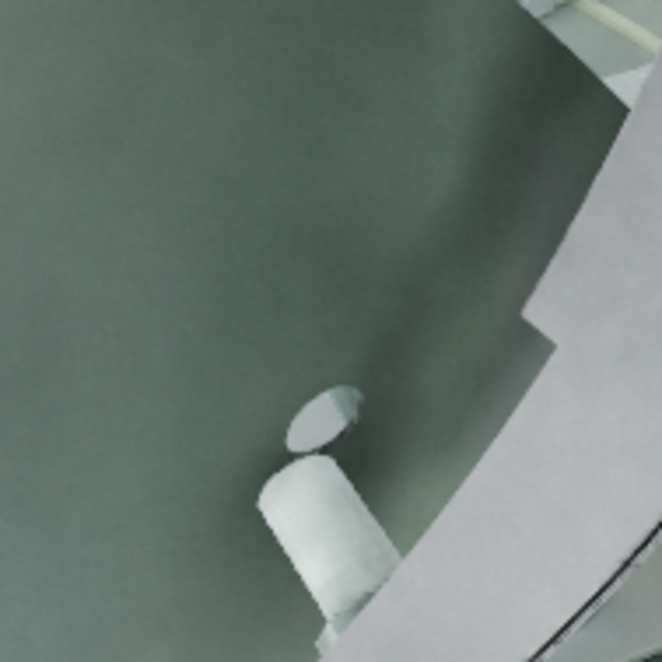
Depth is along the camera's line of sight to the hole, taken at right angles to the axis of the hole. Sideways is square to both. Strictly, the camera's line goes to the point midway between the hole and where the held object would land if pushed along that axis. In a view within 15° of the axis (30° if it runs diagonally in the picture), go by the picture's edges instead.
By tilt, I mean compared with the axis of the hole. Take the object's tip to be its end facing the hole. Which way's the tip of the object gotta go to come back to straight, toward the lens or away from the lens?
Away
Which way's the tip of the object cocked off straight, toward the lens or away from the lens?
Toward
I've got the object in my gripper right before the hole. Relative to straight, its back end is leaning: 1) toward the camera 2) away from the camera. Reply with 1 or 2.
2
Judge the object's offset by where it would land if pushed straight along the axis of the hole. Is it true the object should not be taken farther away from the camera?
Yes
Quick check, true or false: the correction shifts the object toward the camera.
True
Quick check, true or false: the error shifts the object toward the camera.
False
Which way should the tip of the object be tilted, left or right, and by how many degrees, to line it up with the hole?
Left, 3 degrees
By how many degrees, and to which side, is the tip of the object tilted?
3° to the right
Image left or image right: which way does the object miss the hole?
Image left
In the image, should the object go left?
No
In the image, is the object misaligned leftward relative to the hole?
Yes
